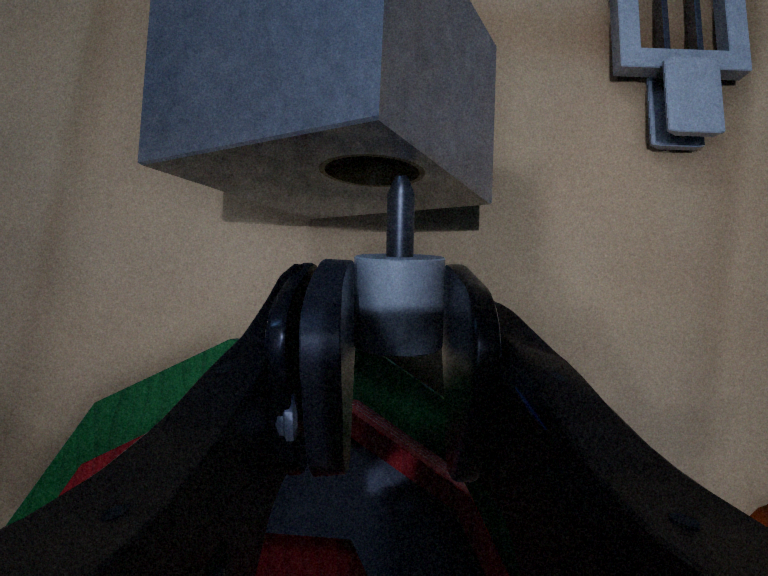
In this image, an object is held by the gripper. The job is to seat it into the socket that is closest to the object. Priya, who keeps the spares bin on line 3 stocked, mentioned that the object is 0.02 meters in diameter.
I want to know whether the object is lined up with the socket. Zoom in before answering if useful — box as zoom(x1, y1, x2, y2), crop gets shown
zoom(220, 70, 550, 400)
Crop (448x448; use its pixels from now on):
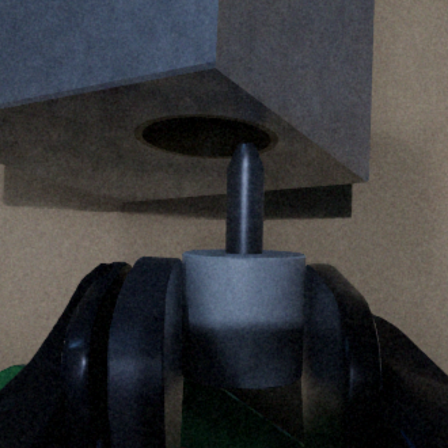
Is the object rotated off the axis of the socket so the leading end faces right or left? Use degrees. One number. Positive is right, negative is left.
-2
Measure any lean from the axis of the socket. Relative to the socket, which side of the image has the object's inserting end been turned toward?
Left
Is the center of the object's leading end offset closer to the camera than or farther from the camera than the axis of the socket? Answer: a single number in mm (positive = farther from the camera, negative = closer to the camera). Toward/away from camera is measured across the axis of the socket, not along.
-3.7
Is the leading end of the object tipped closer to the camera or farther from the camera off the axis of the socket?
closer
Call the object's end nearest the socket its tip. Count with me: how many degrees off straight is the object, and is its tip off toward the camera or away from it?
12 degrees, toward the camera.
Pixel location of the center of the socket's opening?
x=206, y=138
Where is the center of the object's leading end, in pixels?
x=246, y=143
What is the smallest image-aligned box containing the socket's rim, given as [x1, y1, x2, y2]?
[141, 117, 270, 156]
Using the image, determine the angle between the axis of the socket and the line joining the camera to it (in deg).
73
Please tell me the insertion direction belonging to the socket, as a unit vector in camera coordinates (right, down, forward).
[0.04, -1.00, 0.07]
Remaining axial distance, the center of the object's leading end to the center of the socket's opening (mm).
1.5 mm
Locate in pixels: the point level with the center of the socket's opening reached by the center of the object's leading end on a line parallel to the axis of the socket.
x=246, y=133
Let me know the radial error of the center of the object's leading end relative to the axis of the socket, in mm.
7.4
